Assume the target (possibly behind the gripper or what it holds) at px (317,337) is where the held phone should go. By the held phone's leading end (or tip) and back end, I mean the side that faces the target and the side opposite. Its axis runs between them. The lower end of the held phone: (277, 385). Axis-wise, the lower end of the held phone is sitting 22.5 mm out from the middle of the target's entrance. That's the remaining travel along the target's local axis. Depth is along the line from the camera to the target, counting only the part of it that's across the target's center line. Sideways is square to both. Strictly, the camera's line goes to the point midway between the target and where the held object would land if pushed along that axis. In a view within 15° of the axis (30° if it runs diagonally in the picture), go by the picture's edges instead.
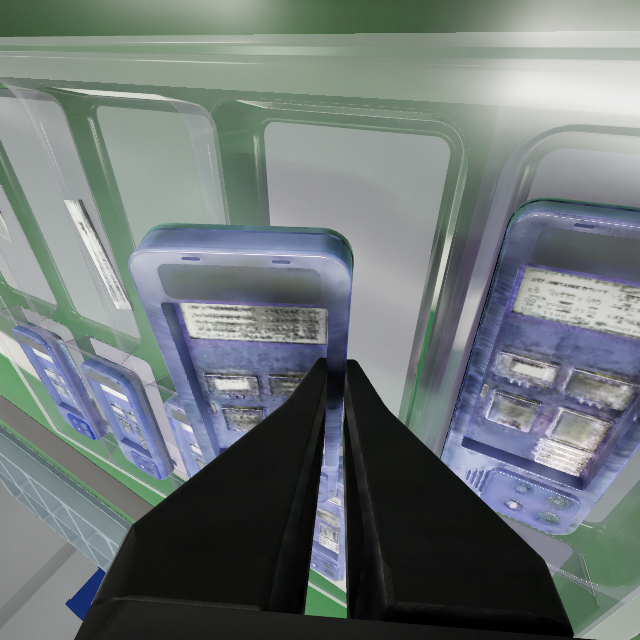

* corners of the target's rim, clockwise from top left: (199, 95), (482, 115), (394, 493), (250, 427)
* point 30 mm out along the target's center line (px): (275, 386)
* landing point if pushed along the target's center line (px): (307, 350)
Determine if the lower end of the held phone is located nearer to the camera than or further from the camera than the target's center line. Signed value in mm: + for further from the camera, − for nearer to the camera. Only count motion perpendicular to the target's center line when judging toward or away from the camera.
9.6
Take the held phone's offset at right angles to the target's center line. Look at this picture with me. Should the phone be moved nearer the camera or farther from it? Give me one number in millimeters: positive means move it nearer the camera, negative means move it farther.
+9.6 mm
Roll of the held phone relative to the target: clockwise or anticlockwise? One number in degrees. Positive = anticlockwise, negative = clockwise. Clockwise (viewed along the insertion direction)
-1.1
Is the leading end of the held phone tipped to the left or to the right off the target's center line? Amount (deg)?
left, 23.4 deg
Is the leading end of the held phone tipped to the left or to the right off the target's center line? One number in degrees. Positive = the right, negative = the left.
-23.4
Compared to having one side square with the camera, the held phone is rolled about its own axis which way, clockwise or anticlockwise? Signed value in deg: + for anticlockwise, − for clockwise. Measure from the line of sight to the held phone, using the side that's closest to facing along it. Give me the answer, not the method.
10.5
